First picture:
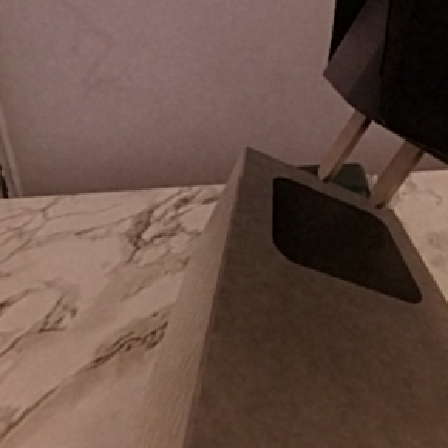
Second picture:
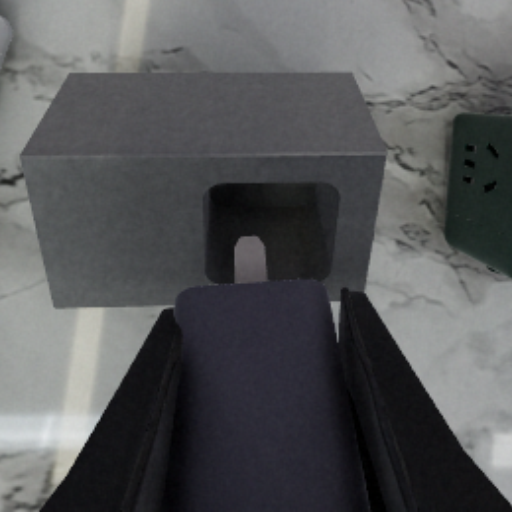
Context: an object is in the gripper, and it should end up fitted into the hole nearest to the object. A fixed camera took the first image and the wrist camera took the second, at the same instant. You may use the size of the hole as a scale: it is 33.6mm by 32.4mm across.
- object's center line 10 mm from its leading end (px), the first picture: (376, 150)
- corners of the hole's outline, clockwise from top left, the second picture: (202, 183), (341, 181), (330, 282), (205, 285)
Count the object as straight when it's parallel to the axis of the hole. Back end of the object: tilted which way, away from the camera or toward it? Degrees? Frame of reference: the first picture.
Away from the camera, 2°
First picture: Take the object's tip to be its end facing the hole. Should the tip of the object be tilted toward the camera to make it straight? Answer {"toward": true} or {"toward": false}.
{"toward": false}
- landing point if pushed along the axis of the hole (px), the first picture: (320, 237)
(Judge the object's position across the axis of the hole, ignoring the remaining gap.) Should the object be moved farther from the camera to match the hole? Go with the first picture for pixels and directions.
Yes
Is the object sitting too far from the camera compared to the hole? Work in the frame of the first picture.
No
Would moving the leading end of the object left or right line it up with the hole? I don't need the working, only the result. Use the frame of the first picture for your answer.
right
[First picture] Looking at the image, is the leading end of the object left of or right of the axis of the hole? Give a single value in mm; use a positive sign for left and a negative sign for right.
+3.1
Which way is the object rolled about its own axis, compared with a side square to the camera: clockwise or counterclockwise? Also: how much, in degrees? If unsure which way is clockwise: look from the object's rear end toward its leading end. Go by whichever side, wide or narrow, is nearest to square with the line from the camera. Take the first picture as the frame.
counterclockwise, 28°
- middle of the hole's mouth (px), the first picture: (341, 232)
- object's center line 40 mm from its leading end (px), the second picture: (261, 488)
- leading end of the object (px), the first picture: (348, 191)
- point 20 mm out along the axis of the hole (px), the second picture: (276, 311)
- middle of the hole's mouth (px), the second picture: (270, 236)
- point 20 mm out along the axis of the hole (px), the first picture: (387, 157)
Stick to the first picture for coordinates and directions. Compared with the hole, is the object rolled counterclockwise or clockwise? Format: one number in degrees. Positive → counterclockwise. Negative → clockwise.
+3
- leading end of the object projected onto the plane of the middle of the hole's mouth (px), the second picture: (248, 218)
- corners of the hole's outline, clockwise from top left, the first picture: (273, 171), (382, 217), (429, 310), (272, 255)
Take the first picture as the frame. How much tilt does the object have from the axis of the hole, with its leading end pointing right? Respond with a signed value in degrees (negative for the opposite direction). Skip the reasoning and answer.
-3
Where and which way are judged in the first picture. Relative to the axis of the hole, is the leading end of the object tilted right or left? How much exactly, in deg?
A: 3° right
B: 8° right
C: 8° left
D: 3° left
D
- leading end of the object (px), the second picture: (250, 257)
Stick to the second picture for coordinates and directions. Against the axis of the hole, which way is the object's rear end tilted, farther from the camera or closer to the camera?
farther
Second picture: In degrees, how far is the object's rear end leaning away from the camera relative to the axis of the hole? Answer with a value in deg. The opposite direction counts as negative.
+4
